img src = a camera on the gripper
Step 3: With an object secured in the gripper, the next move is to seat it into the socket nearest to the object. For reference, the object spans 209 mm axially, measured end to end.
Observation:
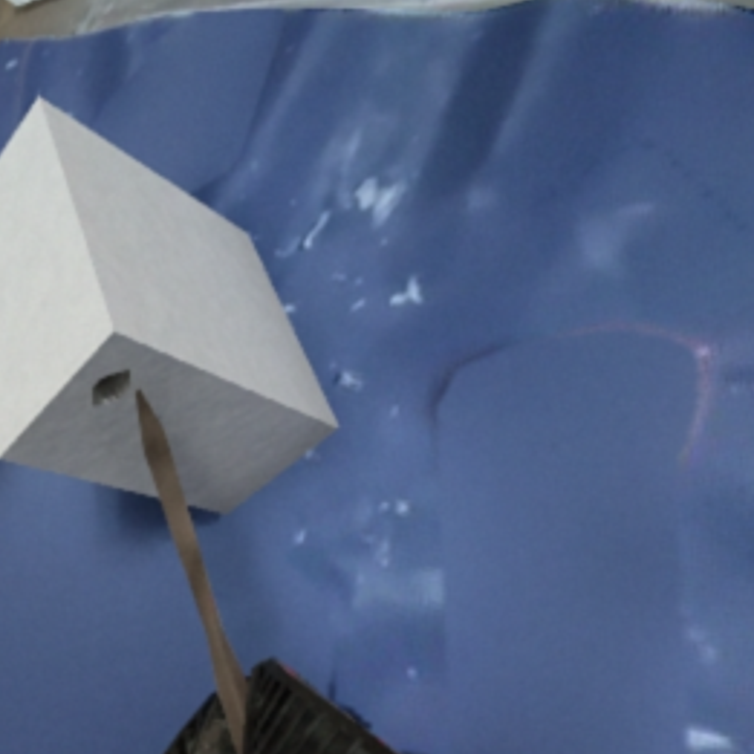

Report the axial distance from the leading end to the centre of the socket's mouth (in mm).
0.1 mm

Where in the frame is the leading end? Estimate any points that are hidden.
(137, 391)

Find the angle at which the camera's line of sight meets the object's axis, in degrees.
50 deg

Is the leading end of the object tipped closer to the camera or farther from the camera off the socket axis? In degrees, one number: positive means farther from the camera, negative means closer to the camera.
1

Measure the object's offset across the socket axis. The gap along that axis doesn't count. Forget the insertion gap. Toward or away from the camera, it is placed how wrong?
Too far away from the camera

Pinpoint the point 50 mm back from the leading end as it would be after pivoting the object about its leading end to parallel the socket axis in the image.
(232, 684)

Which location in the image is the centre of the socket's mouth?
(111, 388)

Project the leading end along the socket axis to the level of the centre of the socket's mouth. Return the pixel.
(137, 390)

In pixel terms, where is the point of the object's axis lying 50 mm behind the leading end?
(232, 682)
